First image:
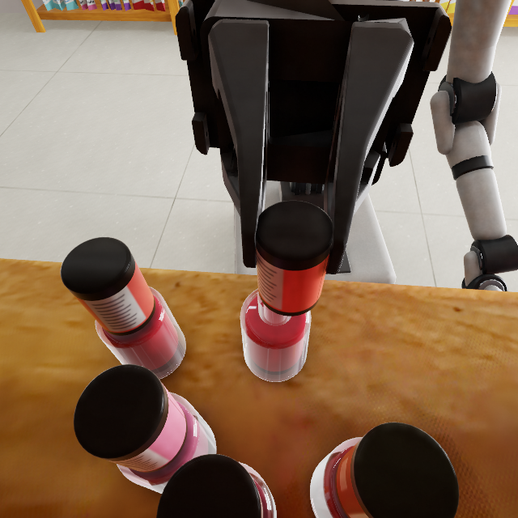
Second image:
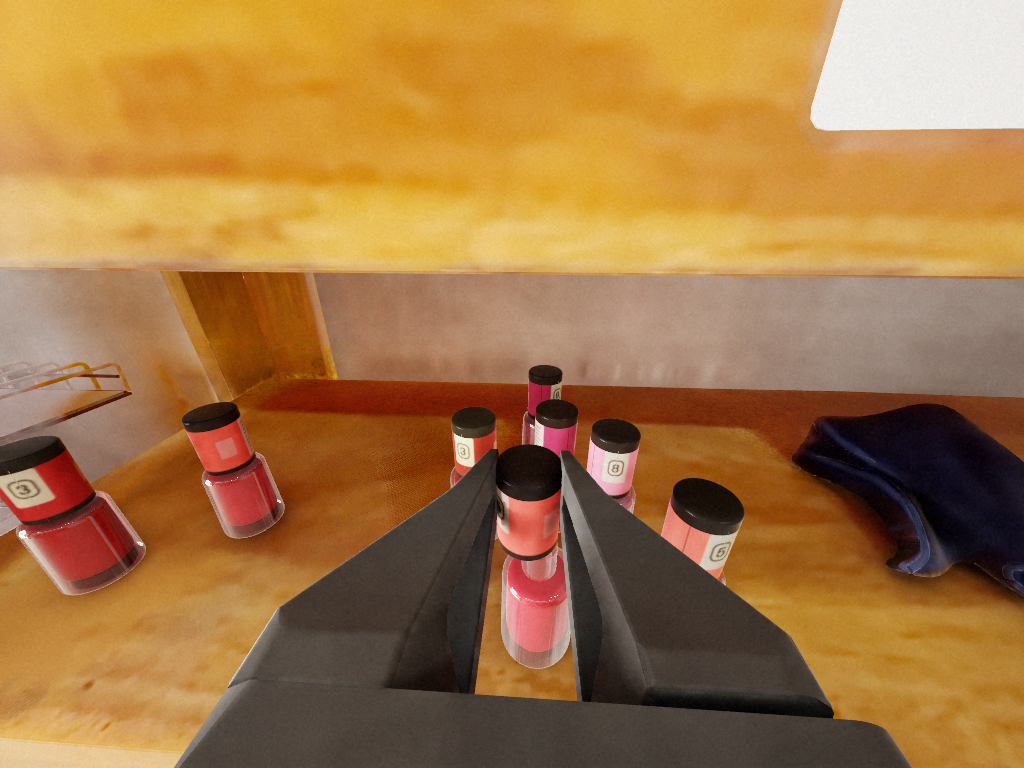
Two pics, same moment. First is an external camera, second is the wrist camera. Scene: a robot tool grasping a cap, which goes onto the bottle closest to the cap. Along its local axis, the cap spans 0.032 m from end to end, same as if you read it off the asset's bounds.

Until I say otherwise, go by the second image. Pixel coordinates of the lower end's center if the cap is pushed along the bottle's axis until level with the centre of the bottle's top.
(527, 543)
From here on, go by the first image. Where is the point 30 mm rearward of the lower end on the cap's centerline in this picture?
(294, 230)
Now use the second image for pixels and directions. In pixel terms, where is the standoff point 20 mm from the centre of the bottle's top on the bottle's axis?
(542, 502)
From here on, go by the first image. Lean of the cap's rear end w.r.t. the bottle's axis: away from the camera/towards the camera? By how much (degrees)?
away, 0.5°
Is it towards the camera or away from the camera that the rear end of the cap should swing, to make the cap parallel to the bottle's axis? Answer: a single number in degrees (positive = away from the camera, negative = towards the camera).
-0.5
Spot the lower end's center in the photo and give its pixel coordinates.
(289, 288)
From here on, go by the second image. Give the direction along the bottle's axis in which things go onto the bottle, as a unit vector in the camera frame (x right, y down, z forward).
[0.00, 0.91, 0.42]
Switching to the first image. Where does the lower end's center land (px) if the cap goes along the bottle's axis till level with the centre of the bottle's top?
(288, 295)
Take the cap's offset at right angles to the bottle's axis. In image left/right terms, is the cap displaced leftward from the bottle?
No
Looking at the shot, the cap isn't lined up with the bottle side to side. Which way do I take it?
Left
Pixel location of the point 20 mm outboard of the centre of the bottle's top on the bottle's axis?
(276, 262)
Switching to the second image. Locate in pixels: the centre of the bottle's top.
(539, 544)
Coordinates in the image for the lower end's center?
(527, 533)
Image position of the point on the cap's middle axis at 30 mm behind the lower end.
(528, 467)
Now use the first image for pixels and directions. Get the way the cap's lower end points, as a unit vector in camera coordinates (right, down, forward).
[0.02, 0.60, 0.80]
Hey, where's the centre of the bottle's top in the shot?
(275, 295)
